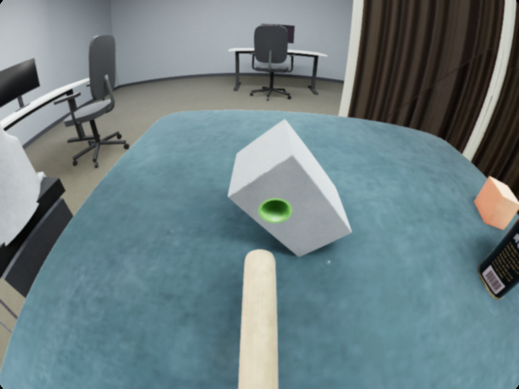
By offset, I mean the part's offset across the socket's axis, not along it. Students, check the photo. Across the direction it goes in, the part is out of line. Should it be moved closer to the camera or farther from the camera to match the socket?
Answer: Farther
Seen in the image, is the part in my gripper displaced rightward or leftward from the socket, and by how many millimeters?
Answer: Leftward, 9 mm
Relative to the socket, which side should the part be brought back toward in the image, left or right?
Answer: Right
